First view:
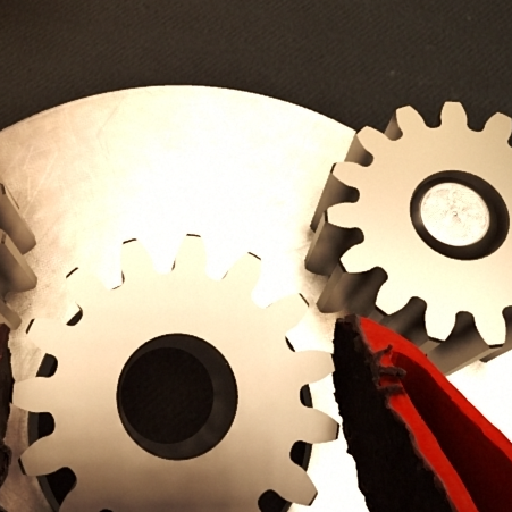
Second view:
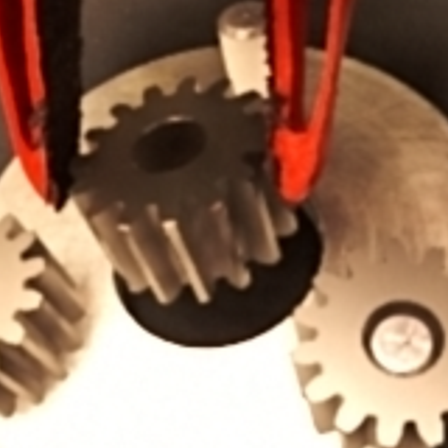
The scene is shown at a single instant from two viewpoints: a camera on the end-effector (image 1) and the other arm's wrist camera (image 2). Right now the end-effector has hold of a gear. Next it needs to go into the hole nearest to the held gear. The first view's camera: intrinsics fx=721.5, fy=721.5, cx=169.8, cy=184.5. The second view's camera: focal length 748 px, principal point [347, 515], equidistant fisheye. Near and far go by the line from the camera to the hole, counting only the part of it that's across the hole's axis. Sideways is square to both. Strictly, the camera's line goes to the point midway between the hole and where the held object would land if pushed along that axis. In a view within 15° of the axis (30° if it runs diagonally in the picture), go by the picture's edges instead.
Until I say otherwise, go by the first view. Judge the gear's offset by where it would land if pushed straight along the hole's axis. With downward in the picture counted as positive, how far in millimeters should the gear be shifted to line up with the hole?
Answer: +1 mm

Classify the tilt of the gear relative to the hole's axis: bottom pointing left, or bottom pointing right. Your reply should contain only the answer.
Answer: left

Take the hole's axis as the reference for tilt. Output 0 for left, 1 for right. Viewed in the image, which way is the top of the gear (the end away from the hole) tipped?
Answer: 1

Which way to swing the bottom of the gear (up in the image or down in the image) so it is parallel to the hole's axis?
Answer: down

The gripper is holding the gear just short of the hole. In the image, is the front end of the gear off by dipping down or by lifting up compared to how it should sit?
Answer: up
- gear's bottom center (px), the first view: [167, 394]
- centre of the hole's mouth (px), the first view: [169, 412]
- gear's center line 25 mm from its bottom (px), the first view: [177, 395]
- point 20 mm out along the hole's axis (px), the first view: [164, 396]
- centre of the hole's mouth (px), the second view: [215, 251]
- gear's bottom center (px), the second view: [201, 225]
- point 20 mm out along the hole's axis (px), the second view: [198, 207]
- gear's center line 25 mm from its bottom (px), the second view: [169, 146]
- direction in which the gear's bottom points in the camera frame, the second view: [0.09, 0.30, 0.95]
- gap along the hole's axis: 14 mm
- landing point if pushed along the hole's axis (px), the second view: [213, 255]
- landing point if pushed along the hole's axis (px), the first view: [170, 406]

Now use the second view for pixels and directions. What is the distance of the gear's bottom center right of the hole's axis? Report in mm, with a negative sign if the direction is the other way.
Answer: -1

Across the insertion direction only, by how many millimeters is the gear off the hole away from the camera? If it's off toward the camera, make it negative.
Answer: -1 mm

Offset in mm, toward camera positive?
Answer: 1 mm
